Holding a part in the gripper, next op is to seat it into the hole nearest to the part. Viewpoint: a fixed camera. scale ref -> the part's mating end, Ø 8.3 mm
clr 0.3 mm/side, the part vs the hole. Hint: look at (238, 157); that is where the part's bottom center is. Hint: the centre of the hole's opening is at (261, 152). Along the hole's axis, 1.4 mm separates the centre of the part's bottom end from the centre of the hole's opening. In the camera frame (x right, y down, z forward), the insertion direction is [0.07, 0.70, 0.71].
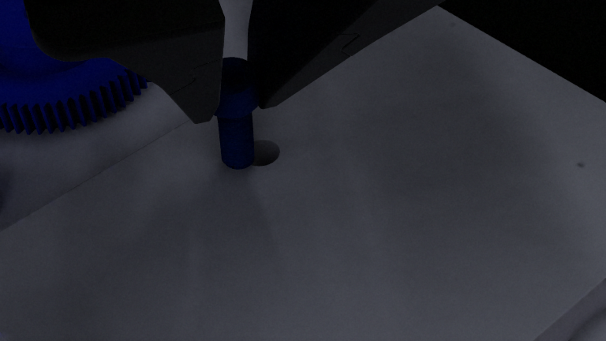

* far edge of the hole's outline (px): (258, 139)
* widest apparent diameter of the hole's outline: 37 px
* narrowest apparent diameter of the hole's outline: 25 px
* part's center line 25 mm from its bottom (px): (231, 85)
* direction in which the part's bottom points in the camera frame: [0.01, 0.65, 0.76]
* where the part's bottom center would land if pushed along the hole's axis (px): (238, 161)
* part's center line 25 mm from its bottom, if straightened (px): (225, 80)
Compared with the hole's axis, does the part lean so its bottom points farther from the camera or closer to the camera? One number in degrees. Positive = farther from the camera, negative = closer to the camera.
4
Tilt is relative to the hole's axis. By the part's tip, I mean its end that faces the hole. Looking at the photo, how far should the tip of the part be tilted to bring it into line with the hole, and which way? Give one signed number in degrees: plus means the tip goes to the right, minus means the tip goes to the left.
3°
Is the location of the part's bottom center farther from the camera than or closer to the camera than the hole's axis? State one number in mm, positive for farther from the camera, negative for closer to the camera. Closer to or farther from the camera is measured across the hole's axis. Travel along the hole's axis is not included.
-2.2
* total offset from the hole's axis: 6.2 mm
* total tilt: 5 degrees
